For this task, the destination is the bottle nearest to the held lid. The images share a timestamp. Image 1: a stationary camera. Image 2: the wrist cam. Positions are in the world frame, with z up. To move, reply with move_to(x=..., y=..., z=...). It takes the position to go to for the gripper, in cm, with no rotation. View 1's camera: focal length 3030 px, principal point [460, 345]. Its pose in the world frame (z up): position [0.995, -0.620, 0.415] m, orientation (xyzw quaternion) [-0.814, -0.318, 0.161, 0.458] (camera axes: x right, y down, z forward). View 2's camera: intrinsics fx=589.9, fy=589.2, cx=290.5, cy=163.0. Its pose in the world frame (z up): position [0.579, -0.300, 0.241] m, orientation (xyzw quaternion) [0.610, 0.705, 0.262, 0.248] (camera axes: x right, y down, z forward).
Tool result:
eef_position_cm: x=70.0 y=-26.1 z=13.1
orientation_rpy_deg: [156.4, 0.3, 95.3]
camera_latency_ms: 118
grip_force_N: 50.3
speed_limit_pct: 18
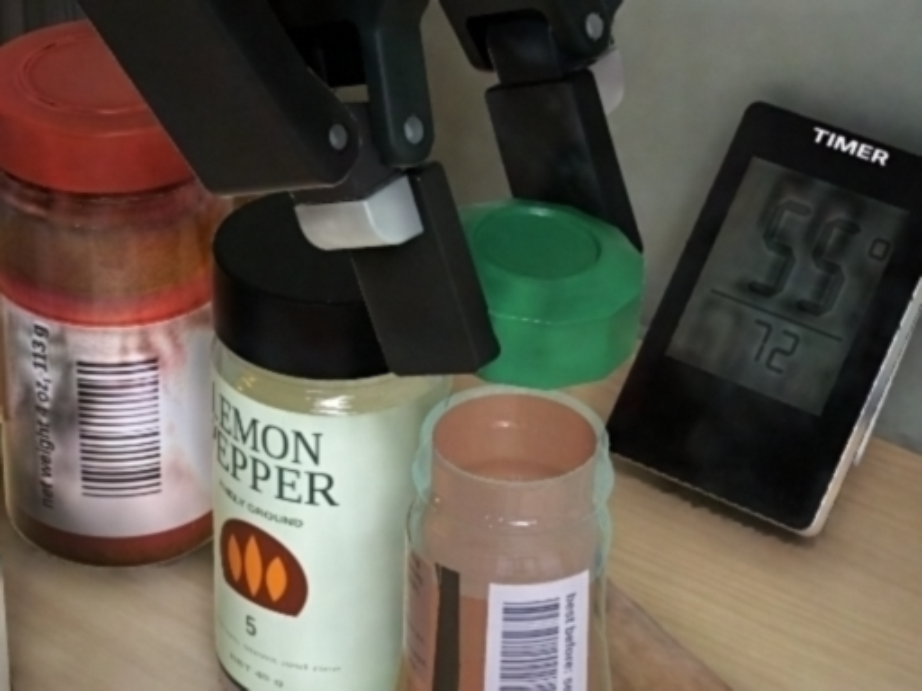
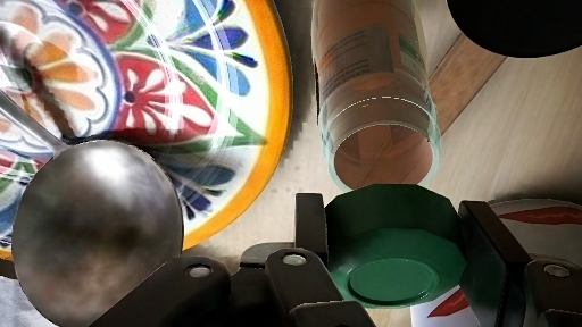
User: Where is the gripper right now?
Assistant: x=70.0 y=-26.1 z=13.1
